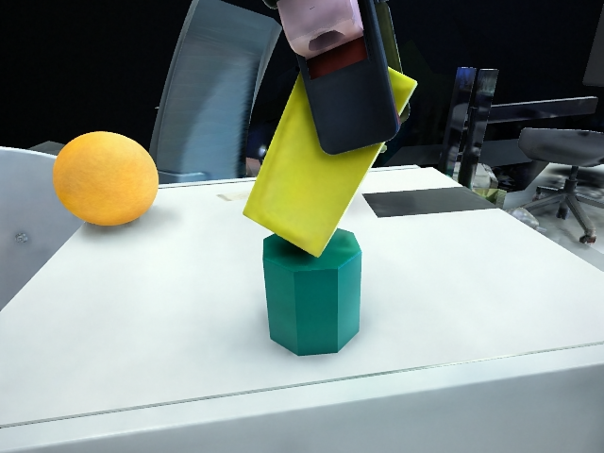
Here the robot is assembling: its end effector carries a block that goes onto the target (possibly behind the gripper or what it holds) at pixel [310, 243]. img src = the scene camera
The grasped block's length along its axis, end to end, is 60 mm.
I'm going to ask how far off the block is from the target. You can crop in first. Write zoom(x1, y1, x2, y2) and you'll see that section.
zoom(130, 70, 380, 320)
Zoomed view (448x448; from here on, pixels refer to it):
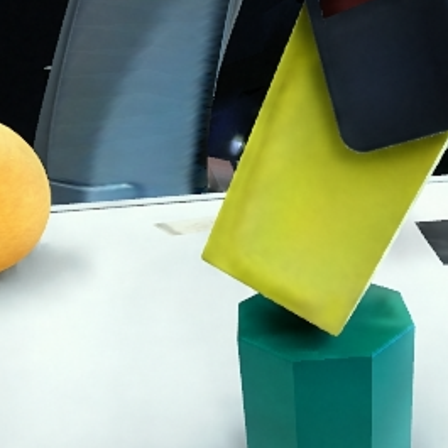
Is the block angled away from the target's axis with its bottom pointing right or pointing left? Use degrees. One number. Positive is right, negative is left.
-26
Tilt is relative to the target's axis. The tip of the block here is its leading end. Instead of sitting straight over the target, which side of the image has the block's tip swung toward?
Left
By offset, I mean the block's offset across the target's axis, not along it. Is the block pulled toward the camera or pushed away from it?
pulled
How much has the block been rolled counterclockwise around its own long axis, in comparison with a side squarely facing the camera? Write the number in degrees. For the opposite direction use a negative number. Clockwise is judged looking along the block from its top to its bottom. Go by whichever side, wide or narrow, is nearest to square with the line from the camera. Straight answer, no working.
-8
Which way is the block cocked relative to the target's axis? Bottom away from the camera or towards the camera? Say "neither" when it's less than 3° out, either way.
Away
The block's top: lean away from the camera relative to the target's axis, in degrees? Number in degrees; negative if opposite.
-4
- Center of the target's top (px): (323, 311)
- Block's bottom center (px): (292, 272)
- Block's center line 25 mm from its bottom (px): (344, 165)
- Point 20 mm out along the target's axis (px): (320, 225)
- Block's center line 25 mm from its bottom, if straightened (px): (285, 152)
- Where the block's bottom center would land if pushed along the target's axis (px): (294, 320)
